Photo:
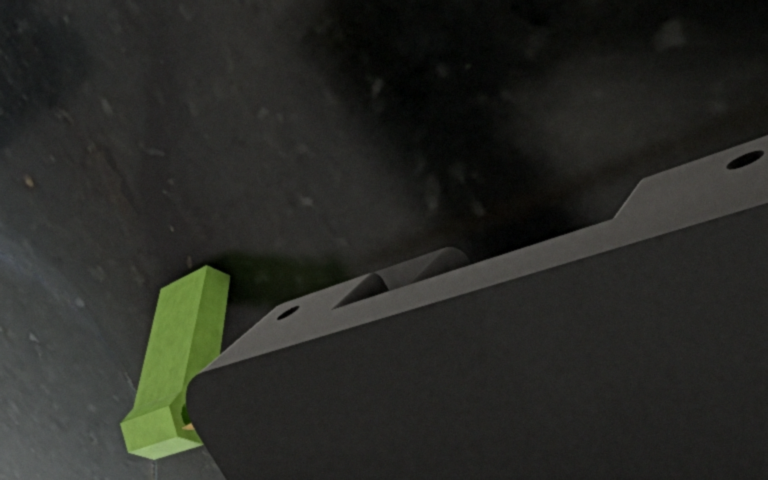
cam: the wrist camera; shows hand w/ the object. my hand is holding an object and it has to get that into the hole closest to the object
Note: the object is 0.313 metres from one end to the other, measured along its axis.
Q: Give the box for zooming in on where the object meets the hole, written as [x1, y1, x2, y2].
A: [130, 380, 230, 480]
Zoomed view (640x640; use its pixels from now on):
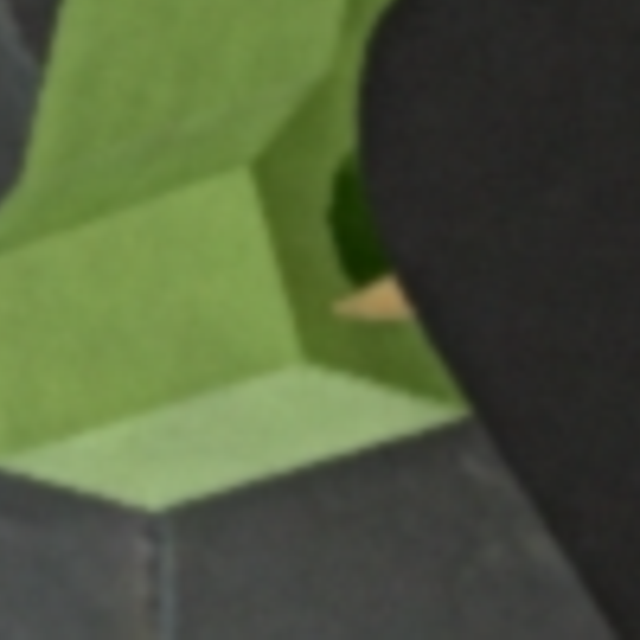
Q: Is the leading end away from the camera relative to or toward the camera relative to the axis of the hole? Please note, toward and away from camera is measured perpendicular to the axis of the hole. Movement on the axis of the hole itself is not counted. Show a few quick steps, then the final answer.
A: Leading end at [337, 309], hole at [415, 220]
Gap along the axis ≈ 1.0 mm
Pushed straight in, it lands at [325, 313]
Its miss has a component of 113.0 px toward the camera
Scale that way ≈ 17.98 px/mm
Offset = 113.0 / 17.98 = 6.3 mm
Answer: Toward
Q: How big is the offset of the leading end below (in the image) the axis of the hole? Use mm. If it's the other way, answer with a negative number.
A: 2.8
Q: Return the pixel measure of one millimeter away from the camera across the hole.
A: 17.7
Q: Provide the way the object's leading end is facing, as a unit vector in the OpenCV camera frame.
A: [-0.71, 0.27, 0.65]
